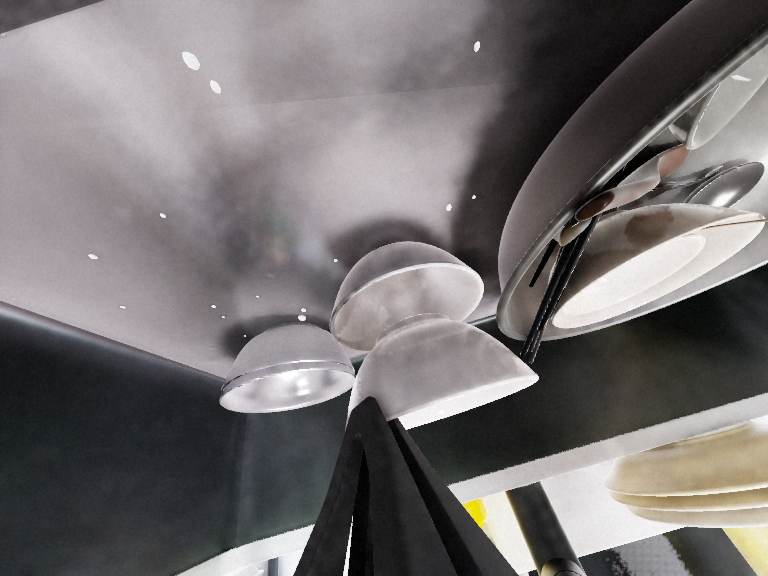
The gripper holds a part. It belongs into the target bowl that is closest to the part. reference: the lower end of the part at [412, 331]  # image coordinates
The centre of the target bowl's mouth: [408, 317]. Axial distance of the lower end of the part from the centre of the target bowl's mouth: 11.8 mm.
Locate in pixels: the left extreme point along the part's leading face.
[376, 344]
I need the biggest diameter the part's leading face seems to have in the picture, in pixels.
77 px
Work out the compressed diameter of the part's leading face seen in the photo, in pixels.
28 px
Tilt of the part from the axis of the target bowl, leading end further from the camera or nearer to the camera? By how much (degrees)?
Nearer, 2°
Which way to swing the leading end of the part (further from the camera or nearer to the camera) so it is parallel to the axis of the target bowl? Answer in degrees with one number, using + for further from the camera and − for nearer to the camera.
2
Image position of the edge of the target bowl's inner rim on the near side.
[394, 275]
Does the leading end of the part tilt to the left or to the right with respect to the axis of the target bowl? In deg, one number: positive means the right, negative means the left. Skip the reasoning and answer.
-1
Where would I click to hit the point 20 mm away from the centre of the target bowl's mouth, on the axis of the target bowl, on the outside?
[417, 342]
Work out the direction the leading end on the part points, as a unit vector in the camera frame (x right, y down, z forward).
[-0.26, -0.80, 0.54]
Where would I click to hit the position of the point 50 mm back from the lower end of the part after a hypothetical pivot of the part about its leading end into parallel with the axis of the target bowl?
[437, 407]
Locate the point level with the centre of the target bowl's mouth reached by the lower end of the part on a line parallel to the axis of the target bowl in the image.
[407, 317]
